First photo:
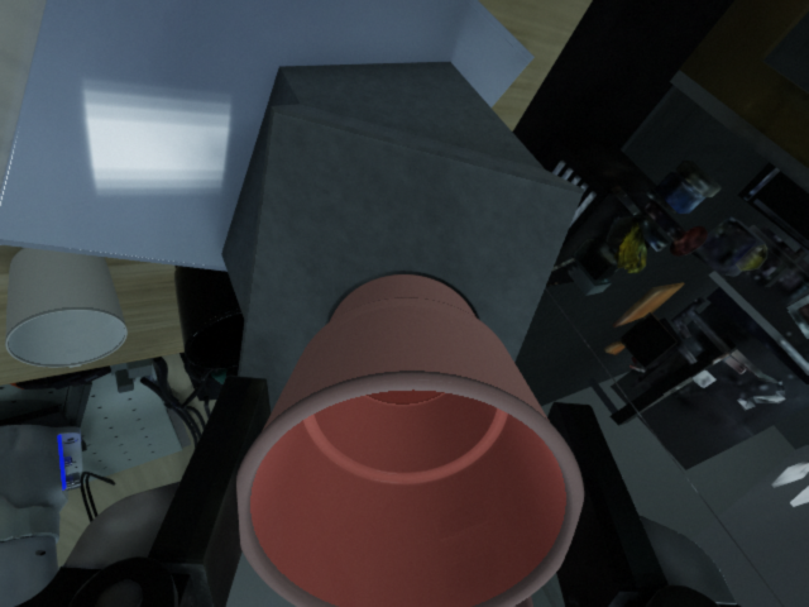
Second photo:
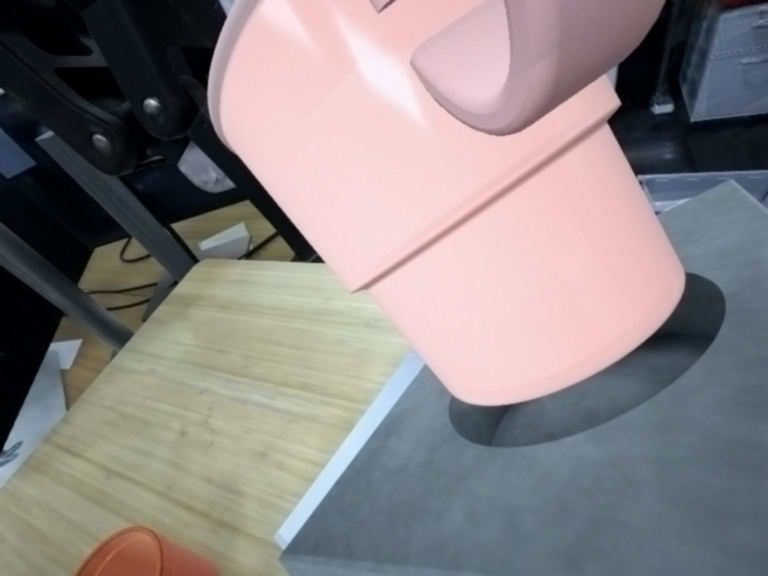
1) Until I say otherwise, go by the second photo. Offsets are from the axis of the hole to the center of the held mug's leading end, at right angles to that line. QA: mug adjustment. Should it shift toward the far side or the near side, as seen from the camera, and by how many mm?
Near side, 3 mm
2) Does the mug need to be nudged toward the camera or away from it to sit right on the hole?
Toward it
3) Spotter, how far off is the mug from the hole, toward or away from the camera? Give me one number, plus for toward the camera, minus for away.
-3 mm
